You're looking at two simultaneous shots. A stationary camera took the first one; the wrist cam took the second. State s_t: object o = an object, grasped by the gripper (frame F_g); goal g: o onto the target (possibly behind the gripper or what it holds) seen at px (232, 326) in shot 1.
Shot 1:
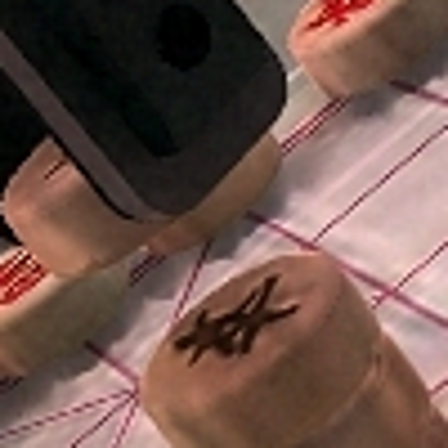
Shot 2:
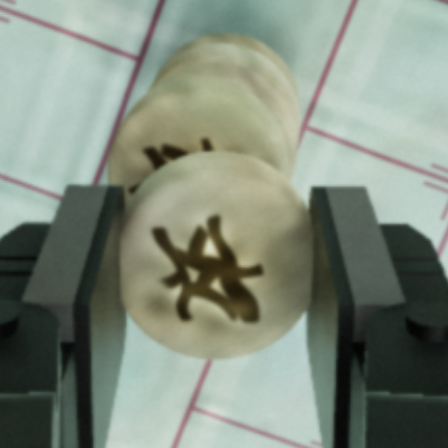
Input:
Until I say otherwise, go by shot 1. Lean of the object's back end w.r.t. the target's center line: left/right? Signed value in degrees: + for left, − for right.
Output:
2
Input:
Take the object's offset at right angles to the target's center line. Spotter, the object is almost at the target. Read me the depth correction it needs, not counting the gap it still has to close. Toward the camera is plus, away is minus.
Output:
+6 mm
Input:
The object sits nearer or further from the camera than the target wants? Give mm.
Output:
Further, 6 mm.
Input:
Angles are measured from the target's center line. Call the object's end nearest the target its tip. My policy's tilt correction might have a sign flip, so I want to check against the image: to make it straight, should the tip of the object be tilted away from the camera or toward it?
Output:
The tip should be tilted away from the camera.
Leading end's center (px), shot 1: (150, 204)
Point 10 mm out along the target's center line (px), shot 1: (176, 254)
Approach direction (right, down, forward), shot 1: [0.56, 0.74, 0.37]
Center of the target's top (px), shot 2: (194, 178)
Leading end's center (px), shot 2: (216, 239)
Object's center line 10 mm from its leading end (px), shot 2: (216, 271)
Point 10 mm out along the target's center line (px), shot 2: (185, 203)
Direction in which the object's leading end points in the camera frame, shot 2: [-0.04, -0.30, 0.95]
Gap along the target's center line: 14 mm
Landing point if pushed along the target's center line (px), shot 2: (226, 202)
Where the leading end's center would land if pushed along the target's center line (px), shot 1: (227, 304)
